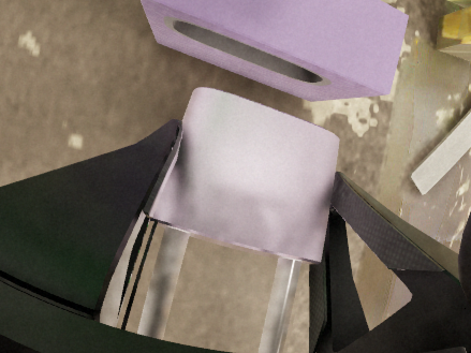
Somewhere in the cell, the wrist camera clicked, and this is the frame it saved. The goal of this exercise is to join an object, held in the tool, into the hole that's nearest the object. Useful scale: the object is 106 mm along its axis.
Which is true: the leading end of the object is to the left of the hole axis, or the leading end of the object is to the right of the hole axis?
right

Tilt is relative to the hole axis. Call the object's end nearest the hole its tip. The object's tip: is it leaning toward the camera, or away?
away

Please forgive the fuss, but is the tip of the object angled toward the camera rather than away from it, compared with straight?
No

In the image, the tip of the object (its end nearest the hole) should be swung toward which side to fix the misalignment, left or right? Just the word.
right

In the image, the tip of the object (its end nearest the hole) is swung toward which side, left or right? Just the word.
left
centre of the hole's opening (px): (247,53)
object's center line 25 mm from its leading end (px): (250,186)
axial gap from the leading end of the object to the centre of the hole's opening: 19.0 mm
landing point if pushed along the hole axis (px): (284,66)
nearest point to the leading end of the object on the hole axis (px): (228,104)
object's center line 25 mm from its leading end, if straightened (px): (243,185)
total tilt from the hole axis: 23°
